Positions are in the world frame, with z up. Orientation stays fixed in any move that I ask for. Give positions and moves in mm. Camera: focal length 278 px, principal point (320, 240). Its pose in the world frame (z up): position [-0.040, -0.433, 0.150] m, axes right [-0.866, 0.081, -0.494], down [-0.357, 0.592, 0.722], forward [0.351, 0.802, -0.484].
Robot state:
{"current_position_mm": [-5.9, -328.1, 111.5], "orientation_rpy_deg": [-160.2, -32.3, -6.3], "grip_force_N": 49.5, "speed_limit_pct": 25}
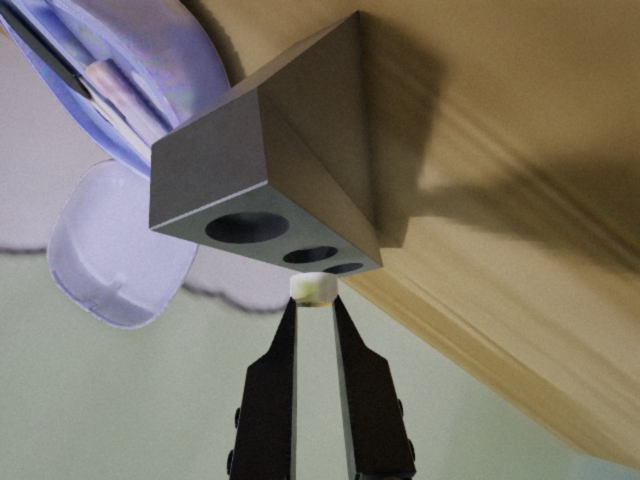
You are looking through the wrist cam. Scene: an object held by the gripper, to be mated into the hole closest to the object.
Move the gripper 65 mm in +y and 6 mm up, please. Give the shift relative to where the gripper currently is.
[0.0, 65.0, 6.0]
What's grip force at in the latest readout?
49.5 N
